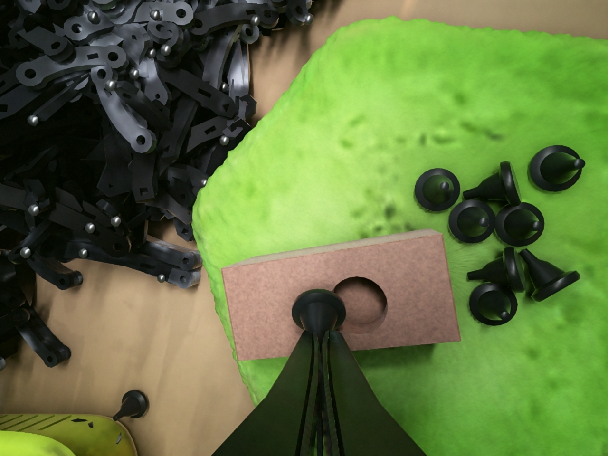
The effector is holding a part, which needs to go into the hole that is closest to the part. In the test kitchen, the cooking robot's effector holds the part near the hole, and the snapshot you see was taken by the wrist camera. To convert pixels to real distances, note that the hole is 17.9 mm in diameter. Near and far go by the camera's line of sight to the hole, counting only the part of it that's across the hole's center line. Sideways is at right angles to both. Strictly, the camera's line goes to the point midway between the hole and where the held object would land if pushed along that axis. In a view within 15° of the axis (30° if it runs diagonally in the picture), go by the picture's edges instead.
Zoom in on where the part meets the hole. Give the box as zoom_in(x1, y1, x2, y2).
zoom_in(220, 180, 430, 390)
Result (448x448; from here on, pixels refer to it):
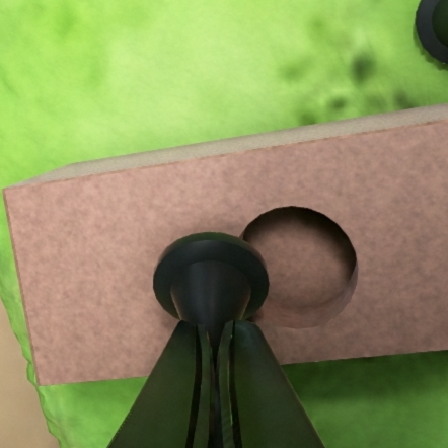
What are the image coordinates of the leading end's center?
(210,271)
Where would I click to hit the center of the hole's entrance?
(294,267)
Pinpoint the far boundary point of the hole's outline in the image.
(269,322)
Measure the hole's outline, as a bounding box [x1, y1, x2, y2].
[232, 205, 358, 329]
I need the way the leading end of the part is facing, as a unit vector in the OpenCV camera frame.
[0.04, -0.49, 0.87]
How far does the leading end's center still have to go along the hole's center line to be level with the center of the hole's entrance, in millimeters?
6.7 mm
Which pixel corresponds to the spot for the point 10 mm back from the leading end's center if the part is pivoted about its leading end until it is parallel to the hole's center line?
(196,293)
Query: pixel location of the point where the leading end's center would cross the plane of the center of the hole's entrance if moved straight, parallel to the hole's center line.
(218,259)
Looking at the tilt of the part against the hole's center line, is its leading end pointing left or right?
Left
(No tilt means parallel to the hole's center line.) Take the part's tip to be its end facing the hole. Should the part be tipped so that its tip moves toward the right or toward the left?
Its tip should move toward the right.
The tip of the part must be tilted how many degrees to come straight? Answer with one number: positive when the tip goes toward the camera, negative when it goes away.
-21°
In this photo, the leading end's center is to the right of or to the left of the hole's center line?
Left
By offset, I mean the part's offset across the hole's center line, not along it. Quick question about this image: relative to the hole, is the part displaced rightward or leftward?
It's displaced leftward.
